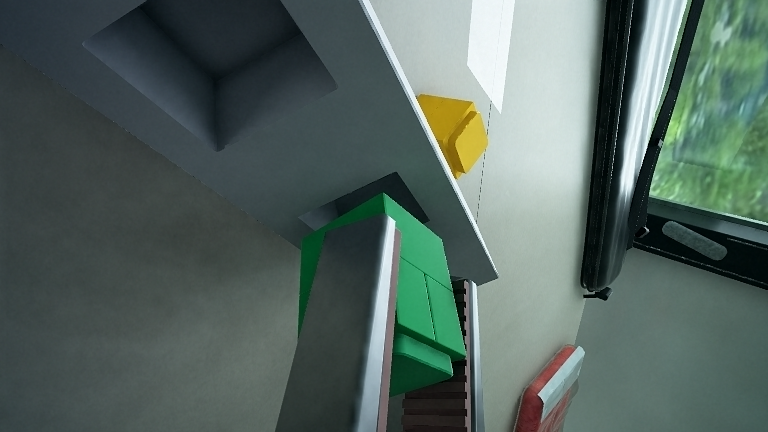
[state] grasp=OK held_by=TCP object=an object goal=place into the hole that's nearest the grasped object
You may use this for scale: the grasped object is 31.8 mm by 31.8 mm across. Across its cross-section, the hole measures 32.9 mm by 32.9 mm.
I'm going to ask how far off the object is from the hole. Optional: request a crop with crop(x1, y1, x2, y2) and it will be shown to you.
crop(260, 100, 480, 320)
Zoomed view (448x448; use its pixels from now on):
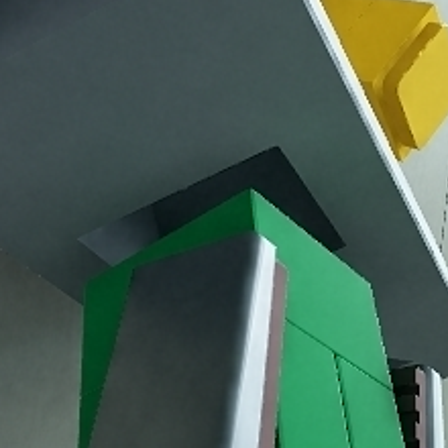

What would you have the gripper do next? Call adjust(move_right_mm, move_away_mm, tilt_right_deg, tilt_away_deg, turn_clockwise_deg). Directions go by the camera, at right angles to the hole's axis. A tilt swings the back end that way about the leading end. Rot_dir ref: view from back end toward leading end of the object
adjust(0.2, -0.4, 8, 5, 13)

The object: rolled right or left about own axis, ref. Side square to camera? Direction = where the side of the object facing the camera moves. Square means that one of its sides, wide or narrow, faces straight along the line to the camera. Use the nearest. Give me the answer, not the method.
left
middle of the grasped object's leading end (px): [231, 284]
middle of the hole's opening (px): [221, 242]
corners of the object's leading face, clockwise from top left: [82, 283], [250, 186], [371, 284], [216, 359]
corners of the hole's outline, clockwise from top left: [76, 238], [277, 144], [346, 246], [177, 319]
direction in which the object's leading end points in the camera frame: [-0.09, -0.78, 0.62]
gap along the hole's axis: 7.6 mm
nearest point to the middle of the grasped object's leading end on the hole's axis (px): [232, 282]
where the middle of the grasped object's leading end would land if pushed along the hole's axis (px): [220, 244]
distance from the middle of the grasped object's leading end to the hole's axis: 0.4 mm
